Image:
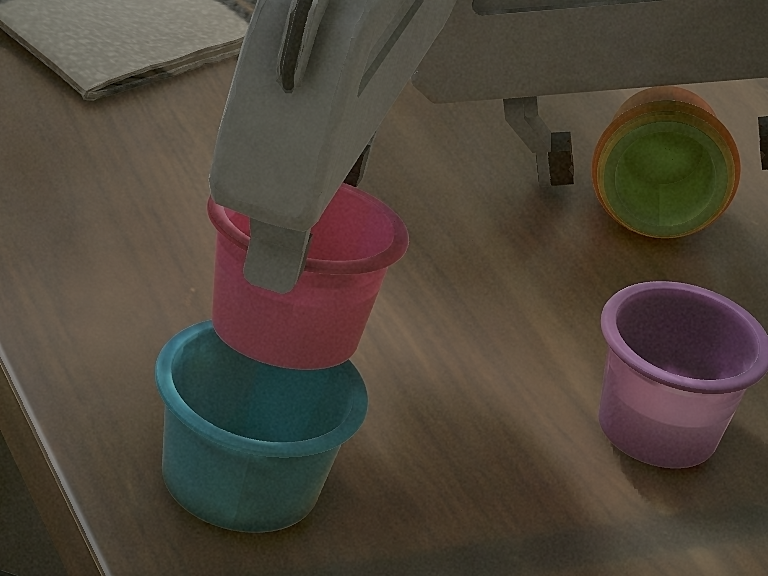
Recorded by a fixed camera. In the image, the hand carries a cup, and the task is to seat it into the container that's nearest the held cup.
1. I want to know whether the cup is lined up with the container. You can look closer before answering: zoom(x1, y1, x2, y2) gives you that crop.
zoom(0, 120, 420, 540)
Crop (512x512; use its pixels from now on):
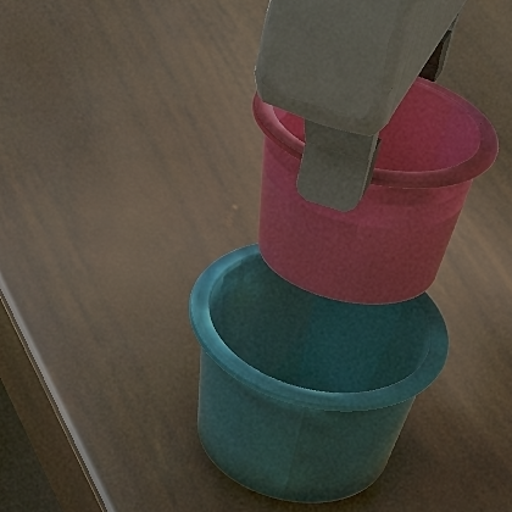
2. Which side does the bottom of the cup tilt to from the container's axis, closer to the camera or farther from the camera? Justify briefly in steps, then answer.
Bottom at (346, 259)
10 mm back along its center line: (353, 229)
If it were straight, that would be at (353, 232)
The difference has a component of 3.0 px farther from the camera
At about 2.06 px/mm, that's 3.0 / 2.06 = 1.5 mm
Its tail end leans asin(1.5 / 10) = 9° that way, so its bottom points closer to the camera
Answer: Closer
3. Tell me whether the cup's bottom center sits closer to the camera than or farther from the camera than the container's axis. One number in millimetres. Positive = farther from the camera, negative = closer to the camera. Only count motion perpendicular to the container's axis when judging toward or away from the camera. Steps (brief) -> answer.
Bottom at (346, 259), container at (320, 318)
Gap along the axis ≈ 6.9 mm
Pushed straight in, it lands at (342, 278)
Its miss has a component of 43.9 px farther from the camera
Scale that way ≈ 2.11 px/mm
Offset = 43.9 / 2.11 = 20.8 mm
Answer: 20.8
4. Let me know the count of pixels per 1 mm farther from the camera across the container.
2.1
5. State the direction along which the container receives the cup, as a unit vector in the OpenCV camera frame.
[-0.20, 0.79, 0.58]
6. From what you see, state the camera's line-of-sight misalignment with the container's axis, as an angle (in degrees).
52
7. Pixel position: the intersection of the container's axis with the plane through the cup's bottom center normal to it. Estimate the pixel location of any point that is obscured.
(325, 299)
